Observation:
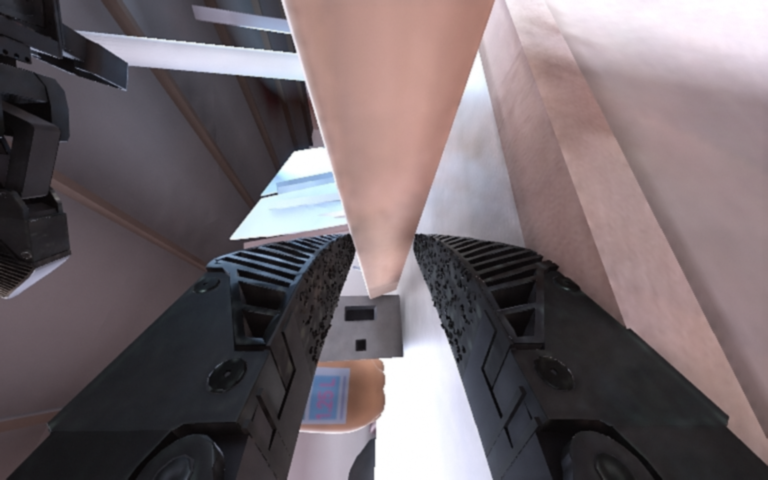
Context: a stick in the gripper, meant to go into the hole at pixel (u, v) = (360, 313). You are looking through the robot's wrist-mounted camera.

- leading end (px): [381, 289]
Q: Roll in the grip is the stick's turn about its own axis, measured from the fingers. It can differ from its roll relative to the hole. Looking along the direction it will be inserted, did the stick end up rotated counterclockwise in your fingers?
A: Yes
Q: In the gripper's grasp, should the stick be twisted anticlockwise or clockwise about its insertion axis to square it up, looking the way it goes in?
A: Clockwise
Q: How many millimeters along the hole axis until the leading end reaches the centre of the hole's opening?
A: Unclear from nearly end-on: roughly 4 to 28 mm. A side view would help.
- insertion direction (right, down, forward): [-0.11, 0.39, 0.91]
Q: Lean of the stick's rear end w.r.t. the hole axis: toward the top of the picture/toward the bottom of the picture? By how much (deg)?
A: down, 1 degree
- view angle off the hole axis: 6 degrees
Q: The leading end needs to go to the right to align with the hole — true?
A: no
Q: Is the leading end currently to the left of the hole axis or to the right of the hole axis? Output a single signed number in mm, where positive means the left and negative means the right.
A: -19.3
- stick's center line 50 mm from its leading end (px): [382, 277]
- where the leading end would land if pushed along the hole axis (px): [381, 290]
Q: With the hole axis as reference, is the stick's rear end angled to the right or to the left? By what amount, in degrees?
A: left, 6 degrees
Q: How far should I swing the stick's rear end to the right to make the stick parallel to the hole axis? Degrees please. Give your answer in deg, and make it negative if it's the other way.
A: 6
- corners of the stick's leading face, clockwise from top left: [366, 289], [392, 280], [396, 289], [370, 299]
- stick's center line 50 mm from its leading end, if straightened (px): [388, 276]
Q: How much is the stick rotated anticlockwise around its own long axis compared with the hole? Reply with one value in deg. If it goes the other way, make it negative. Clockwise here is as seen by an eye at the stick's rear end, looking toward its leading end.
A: 18
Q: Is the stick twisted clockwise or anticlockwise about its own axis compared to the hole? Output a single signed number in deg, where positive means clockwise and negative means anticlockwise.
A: -18
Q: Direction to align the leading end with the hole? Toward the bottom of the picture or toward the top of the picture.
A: down
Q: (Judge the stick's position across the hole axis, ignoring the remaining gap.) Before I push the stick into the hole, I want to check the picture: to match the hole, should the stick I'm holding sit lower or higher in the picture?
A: lower
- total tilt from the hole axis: 6 degrees
